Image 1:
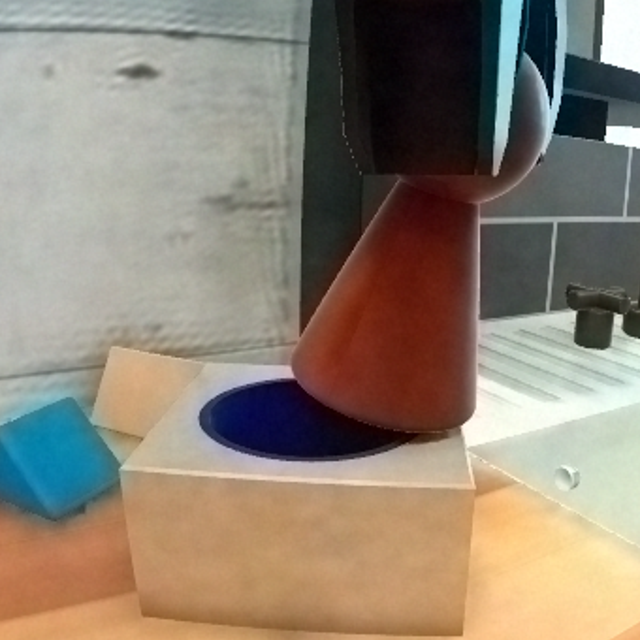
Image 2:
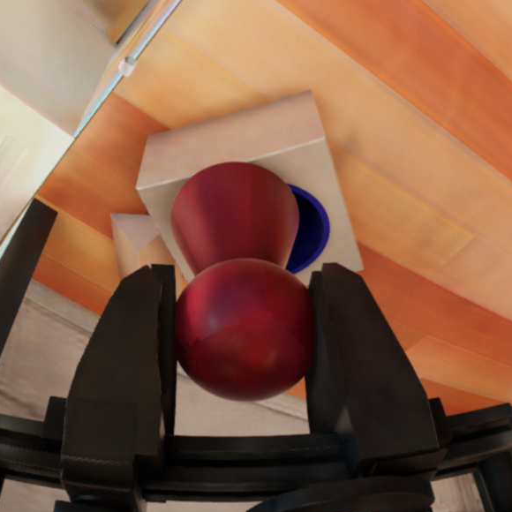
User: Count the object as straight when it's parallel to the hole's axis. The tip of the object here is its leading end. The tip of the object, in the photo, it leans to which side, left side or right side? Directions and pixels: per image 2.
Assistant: left

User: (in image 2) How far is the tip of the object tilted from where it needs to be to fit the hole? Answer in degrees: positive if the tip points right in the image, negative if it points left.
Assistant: -2°

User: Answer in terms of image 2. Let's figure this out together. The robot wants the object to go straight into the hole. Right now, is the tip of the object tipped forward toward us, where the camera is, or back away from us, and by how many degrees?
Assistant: Back away from us, 14 degrees.

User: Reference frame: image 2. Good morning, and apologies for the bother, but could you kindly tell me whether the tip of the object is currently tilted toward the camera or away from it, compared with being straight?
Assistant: Away

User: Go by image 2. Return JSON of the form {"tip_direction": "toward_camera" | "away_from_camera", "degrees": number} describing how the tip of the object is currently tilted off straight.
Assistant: {"tip_direction": "away_from_camera", "degrees": 14}

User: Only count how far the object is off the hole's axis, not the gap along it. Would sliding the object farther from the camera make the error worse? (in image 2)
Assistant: No

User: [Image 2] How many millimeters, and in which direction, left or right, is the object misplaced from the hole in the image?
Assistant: 8 mm, left

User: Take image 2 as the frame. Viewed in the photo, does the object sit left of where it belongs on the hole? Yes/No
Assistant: Yes
